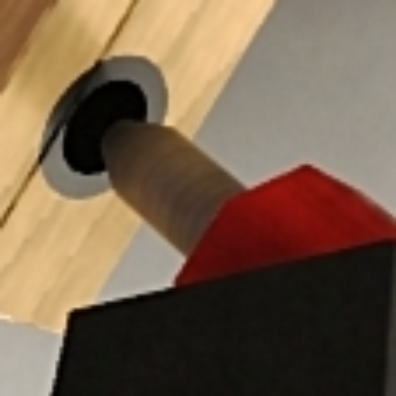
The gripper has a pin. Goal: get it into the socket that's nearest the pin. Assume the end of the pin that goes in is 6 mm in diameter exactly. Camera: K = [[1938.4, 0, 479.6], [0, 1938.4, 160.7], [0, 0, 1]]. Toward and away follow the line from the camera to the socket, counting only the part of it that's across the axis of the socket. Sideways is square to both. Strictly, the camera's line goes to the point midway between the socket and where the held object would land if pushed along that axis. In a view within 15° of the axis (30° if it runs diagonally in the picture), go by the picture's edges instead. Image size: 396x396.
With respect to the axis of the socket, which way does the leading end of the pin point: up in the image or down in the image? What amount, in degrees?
up, 4 degrees
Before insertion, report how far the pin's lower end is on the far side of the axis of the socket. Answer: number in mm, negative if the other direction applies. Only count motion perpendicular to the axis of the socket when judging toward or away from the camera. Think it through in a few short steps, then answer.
Leading end at (118, 137), socket at (105, 127)
Gap along the axis ≈ 0.9 mm
Pushed straight in, it lands at (109, 131)
Its miss has a component of 5.7 px away from the camera
Scale that way ≈ 9.56 px/mm
Offset = 5.7 / 9.56 = 0.6 mm
=> 0.6
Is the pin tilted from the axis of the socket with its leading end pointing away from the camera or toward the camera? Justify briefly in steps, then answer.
If it were straight, the pin would be seen about 51° from end-on
It's seen about 43° from end-on
Its rear end leans 51 - 43 = 8° toward the camera, so its leading end points away from the camera
=> away
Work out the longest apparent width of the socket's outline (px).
107 px
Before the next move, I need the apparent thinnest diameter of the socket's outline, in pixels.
68 px
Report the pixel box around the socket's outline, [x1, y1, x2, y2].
[62, 79, 146, 175]
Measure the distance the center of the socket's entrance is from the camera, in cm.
13.4 cm
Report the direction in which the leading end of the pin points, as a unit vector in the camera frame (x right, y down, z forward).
[-0.64, -0.46, 0.62]
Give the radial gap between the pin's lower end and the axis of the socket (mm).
0.6 mm
